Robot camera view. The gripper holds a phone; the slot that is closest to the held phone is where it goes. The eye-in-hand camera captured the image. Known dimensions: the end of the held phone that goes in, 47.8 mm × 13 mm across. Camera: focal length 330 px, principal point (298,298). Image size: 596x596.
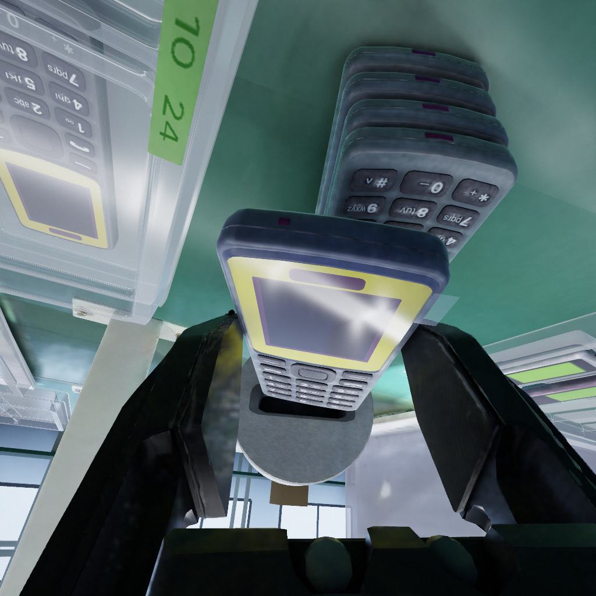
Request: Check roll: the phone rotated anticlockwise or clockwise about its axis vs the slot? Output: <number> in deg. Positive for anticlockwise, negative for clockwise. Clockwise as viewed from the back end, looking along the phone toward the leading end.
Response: -6.5

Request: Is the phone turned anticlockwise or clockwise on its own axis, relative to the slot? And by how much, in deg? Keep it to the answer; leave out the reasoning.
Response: clockwise, 6.5°

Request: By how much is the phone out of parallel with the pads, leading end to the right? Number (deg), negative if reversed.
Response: 0.1

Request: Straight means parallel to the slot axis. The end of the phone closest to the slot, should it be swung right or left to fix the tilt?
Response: It should be swung left.

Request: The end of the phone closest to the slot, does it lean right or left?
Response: It leans right.

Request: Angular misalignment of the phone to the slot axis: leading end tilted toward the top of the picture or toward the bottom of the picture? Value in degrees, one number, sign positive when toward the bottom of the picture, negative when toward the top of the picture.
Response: 0.4

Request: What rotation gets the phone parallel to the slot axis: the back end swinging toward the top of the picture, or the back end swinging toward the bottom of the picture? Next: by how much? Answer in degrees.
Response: down, 0.4°

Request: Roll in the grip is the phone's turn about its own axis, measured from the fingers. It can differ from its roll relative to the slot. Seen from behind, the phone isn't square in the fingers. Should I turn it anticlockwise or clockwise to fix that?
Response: anticlockwise

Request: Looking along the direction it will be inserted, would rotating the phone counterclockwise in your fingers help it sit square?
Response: Yes

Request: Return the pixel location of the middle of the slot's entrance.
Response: (302,402)

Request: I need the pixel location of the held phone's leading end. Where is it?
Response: (310,394)

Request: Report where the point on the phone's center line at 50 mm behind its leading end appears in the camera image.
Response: (314,361)

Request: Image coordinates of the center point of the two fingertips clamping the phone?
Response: (317,319)

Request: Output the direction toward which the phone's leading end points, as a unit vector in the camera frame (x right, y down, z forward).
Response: [-0.01, 0.51, 0.86]

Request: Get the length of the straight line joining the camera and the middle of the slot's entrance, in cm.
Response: 19.4 cm

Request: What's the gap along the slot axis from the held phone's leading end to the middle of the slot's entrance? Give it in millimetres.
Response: Hard to tell from nearly end-on: probably 10 to 31 mm. A side view would settle it.

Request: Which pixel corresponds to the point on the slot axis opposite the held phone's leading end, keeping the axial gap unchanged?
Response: (306,394)

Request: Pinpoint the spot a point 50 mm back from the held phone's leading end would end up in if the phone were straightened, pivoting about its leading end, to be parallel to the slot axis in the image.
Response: (325,362)

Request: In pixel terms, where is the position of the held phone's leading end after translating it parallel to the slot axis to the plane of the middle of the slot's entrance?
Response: (306,402)
